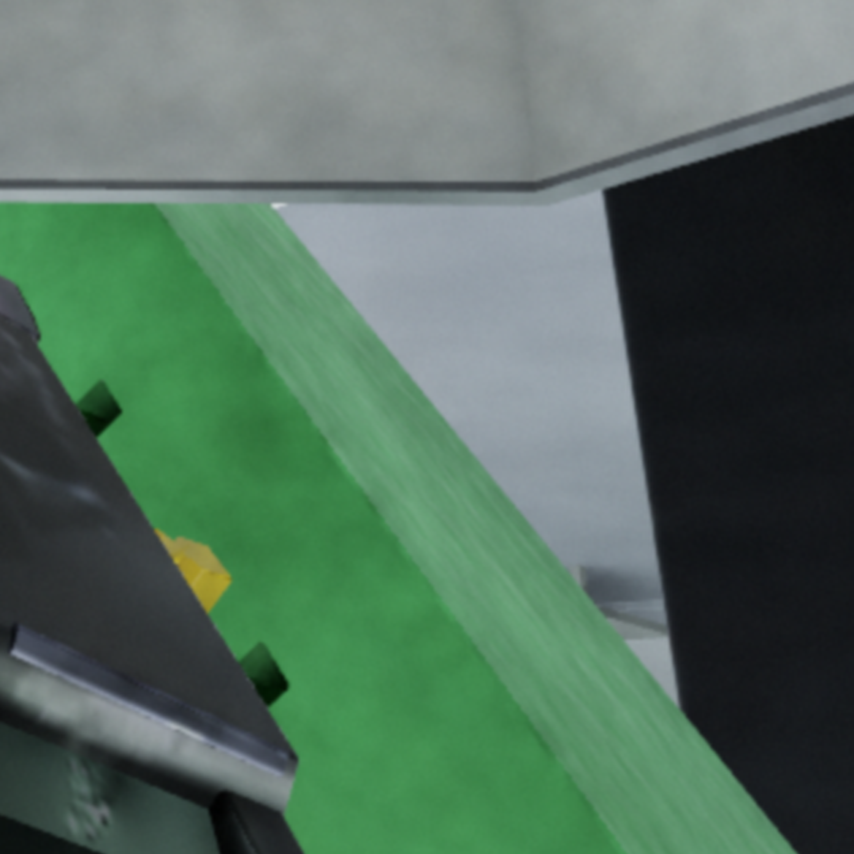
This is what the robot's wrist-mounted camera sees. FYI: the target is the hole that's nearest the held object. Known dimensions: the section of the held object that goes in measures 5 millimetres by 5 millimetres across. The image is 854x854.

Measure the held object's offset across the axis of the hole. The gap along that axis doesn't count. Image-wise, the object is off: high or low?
High
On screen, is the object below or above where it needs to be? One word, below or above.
above
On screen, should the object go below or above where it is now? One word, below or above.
below
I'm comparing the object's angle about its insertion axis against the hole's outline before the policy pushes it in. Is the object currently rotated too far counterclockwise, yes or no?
Yes.
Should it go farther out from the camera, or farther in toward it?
Farther out from the camera, 1.6 mm.
